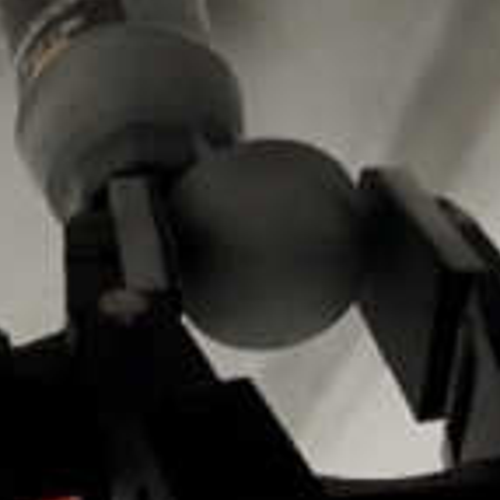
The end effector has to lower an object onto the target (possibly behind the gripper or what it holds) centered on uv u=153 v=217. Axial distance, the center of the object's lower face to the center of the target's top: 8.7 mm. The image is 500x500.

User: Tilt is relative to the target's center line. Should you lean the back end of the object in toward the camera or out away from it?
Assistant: away
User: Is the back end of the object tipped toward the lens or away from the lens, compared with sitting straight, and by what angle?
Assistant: Toward the lens, 13°
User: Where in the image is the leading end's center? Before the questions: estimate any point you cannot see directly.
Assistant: [260, 233]
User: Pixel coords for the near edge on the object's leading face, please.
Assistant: [237, 143]
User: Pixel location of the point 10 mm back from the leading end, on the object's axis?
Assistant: [273, 270]
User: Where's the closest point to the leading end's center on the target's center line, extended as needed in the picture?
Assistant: [162, 257]
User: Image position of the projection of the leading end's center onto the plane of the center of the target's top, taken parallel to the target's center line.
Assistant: [247, 194]
